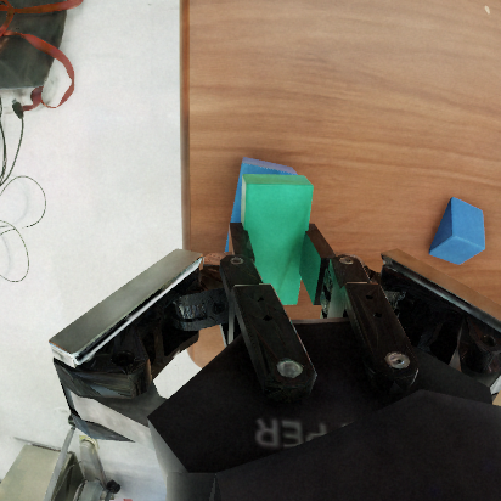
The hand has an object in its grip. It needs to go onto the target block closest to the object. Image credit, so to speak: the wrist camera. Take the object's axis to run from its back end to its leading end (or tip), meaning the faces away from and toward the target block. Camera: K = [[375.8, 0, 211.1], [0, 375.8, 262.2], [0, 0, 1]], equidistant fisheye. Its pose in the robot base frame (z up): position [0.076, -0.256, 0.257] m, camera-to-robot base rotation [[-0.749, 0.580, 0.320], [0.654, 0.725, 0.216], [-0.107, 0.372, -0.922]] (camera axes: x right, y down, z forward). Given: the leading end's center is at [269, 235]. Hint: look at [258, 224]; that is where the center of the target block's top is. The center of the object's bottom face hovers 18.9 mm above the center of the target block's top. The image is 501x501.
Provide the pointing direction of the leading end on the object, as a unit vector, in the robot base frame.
[0.00, -0.20, -0.98]
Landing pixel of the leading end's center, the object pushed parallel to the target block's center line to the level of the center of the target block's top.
[267, 224]
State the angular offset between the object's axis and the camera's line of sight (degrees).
28
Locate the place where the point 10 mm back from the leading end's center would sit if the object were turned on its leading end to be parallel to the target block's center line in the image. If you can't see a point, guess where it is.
[270, 242]
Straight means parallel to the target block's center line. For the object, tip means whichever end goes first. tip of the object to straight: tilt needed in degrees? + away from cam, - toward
+9°
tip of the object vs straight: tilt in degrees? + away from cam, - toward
-9°
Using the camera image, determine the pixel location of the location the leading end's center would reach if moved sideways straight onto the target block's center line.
[258, 235]
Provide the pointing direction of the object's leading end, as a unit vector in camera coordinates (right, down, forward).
[-0.03, -0.51, 0.86]
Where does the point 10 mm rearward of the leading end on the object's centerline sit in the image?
[272, 245]
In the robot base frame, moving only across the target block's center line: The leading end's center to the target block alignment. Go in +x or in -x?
+x
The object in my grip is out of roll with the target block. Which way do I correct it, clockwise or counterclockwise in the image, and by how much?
Clockwise, by 9°.
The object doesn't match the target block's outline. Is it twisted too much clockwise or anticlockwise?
anticlockwise
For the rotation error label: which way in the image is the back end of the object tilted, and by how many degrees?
Right, 6°
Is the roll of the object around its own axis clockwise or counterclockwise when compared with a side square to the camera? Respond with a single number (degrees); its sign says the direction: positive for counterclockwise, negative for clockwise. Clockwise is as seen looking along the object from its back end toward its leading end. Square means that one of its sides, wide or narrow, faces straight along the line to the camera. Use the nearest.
-22
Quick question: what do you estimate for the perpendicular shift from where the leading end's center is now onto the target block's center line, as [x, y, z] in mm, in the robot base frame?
[3.8, -3.1, 0.0]
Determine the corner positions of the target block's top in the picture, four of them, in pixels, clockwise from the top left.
[241, 162], [299, 174], [272, 281], [220, 270]
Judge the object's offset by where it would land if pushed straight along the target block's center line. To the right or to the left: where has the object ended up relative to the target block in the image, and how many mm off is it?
To the right, 4.9 mm
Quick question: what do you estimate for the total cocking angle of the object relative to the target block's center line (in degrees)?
11
